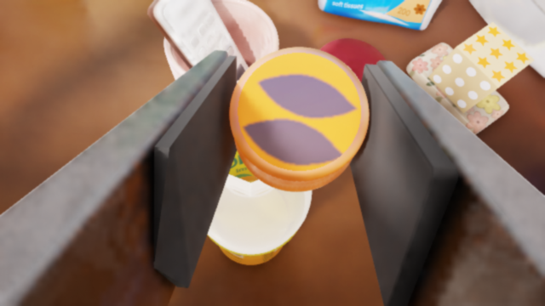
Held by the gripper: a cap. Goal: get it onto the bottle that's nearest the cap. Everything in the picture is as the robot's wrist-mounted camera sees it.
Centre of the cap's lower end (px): [295, 131]
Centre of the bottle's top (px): [250, 150]
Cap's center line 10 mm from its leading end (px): [297, 121]
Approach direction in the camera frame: [-0.06, 0.33, 0.94]
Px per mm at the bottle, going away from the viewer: 2.5
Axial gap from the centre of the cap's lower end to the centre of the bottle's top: 32.5 mm
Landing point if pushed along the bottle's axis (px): [284, 165]
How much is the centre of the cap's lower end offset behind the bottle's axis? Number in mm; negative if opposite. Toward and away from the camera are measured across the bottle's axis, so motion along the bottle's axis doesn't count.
-4.1
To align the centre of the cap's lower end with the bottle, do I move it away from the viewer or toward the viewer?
Away
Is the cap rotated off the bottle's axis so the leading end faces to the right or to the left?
Right
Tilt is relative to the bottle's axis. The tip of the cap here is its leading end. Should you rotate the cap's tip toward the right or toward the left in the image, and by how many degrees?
Toward the left, 4.0°
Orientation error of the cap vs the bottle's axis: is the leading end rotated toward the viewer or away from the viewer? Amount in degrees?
9.8 degrees away
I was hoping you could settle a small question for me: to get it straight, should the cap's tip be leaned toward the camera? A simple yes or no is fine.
Yes
